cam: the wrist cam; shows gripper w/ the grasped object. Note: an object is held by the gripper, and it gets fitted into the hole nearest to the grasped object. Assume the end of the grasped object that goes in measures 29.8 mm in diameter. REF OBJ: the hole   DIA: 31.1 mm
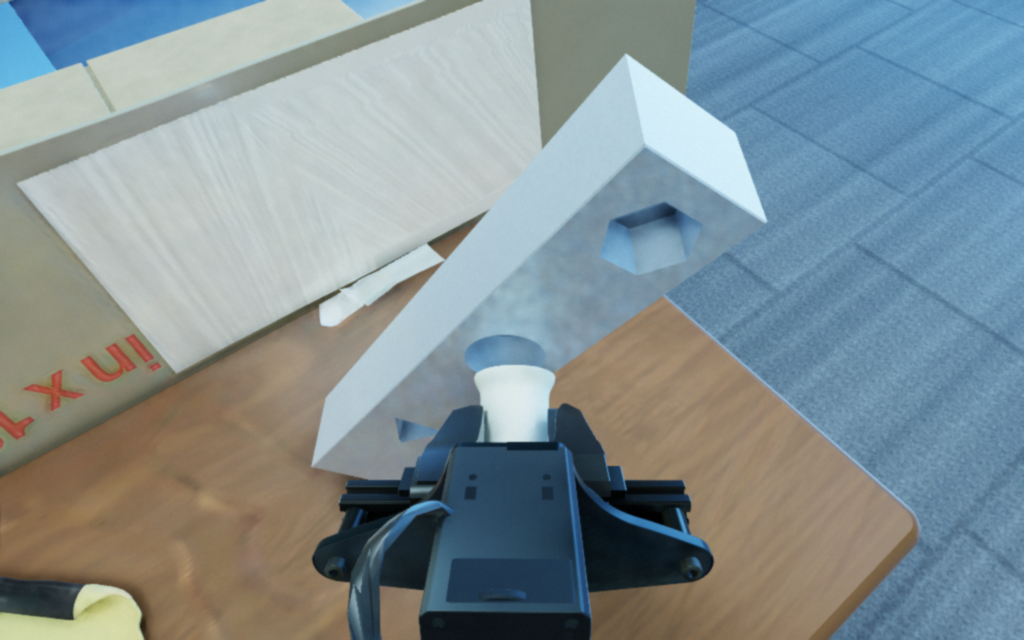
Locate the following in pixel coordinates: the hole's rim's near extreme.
(504, 334)
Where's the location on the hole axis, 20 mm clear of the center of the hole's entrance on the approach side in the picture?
(504, 404)
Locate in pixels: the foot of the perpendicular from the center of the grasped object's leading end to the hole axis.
(504, 380)
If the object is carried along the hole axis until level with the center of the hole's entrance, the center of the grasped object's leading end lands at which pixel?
(514, 355)
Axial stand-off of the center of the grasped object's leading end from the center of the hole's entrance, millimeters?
9.8 mm
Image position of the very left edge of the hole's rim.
(464, 357)
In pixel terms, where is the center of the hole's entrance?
(505, 358)
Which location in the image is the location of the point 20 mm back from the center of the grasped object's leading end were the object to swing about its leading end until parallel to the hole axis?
(514, 426)
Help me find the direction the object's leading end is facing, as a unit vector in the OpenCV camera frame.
[0.00, -0.92, 0.39]
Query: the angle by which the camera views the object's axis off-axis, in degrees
72.5°
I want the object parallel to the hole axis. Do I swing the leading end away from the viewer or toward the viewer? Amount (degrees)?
Away, 13.1°
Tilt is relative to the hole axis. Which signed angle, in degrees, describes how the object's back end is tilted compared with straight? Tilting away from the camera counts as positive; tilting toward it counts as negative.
+13.1°
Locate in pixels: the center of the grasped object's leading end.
(514, 377)
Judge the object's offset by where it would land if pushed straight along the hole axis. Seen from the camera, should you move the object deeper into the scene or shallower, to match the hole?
Deeper
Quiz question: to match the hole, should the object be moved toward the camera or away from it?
Away from it
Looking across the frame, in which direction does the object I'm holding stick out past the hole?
To the right.
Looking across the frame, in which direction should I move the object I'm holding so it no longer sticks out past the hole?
To the left.
